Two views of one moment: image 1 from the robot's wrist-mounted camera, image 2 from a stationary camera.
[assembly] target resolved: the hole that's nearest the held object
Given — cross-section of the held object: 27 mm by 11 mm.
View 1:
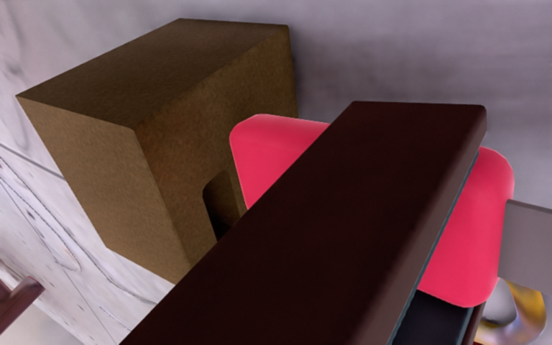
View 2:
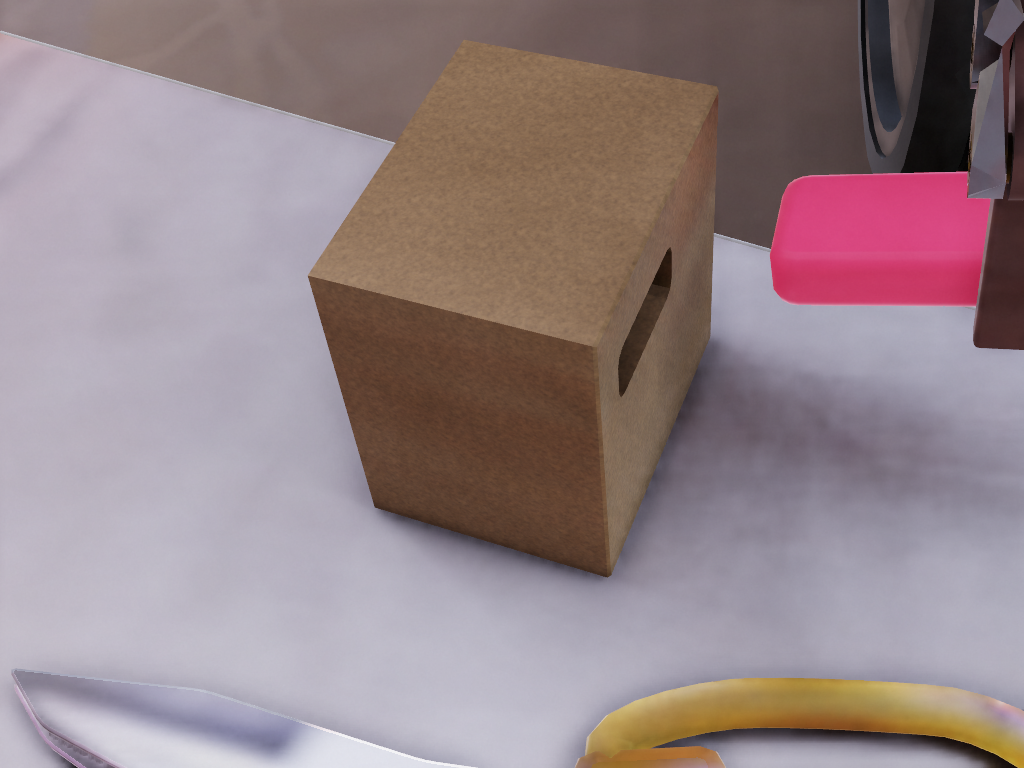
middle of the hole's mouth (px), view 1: [224, 212]
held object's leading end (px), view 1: [249, 165]
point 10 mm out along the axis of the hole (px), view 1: [249, 221]
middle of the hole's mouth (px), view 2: [646, 321]
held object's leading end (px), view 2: [777, 239]
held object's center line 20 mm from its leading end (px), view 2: [892, 238]
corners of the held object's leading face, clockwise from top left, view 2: [783, 176], [787, 221], [771, 304], [765, 258]
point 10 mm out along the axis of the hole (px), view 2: [701, 334]
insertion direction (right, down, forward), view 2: [-0.92, -0.24, 0.30]
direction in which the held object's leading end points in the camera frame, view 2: [-0.94, -0.02, 0.33]
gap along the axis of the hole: 16.5 mm
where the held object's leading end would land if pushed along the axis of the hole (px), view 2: [689, 220]
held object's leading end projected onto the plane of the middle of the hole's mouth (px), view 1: [201, 152]

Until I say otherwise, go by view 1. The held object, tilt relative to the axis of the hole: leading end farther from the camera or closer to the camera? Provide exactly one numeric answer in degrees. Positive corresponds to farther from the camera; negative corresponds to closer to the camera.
13

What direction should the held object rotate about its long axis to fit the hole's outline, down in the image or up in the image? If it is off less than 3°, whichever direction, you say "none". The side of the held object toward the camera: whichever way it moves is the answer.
down

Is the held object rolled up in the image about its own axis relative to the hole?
yes

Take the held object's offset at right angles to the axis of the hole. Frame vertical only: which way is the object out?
Toward the top

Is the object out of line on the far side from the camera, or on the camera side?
On the camera side, 19.7 mm.

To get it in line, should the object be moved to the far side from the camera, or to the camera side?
To the far side from the camera, 19.7 mm.
